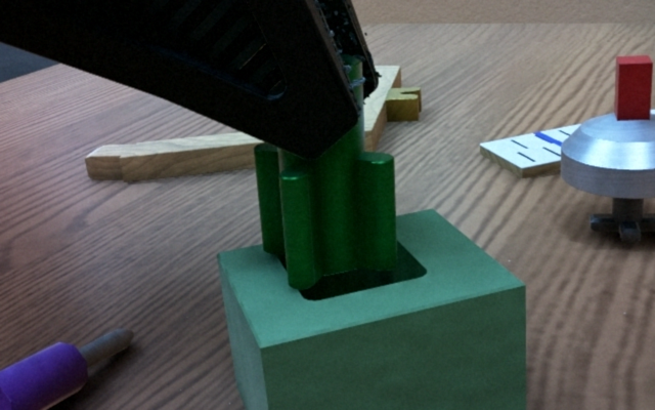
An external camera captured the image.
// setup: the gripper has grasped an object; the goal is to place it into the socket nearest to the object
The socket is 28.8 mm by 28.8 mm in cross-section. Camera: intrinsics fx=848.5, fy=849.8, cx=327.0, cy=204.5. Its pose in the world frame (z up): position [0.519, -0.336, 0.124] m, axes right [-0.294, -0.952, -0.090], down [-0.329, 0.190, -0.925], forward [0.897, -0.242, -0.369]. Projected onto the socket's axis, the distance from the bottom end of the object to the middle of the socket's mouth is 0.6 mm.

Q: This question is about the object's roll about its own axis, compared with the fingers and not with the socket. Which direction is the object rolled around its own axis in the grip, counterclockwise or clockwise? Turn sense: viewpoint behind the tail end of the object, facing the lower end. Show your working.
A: Across its lower end, its midline runs from (275, 268) to (379, 246)
Square in the fingers, that would run from (275, 254) to (382, 259)
So it's rolled about 32° counterclockwise
Final answer: counterclockwise
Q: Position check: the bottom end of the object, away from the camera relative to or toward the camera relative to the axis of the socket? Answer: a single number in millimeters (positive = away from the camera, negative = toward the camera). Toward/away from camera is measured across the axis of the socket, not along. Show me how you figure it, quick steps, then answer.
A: Lower end at (328, 256), socket at (349, 262)
Gap along the axis ≈ 0.6 mm
Pushed straight in, it lands at (328, 259)
Its miss has a component of 5.3 px away from the camera
Scale that way ≈ 1.86 px/mm
Offset = 5.3 / 1.86 = 2.8 mm
Final answer: 2.8
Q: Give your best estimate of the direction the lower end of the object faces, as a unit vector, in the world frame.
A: [0.02, 0.03, -1.00]
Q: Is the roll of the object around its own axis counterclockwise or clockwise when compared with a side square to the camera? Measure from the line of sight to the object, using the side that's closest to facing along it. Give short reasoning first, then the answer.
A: Across its lower end, its midline runs from (275, 268) to (379, 246)
Square to the camera, that would run from (273, 260) to (383, 253)
So it's rolled about 19° counterclockwise
Final answer: counterclockwise
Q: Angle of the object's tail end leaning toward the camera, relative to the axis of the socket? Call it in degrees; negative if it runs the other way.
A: 1
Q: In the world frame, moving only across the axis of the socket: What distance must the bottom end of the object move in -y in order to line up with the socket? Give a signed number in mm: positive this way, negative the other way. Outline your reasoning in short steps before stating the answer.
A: Move right ≈ 4.7 mm, along [-0.27, -0.96, 0.00]
Move away from the camera ≈ -2.9 mm, along [0.96, -0.27, 0.00]
y: 4.7 × -0.96 + -2.9 × -0.27 = -3.7 mm
Final answer: 3.7
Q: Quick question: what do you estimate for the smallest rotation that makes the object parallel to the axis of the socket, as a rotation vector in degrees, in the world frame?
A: [-2, 1, 0]
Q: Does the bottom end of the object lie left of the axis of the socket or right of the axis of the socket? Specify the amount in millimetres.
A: left, 4.7 mm
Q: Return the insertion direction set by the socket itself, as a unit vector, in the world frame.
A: [0.00, 0.00, -1.00]
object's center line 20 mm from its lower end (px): (323, 176)
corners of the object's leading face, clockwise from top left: (260, 246), (358, 226), (401, 268), (293, 292)
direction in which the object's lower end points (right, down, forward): [0.06, 0.92, 0.38]
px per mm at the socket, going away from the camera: 1.9
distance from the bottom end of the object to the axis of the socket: 5.5 mm
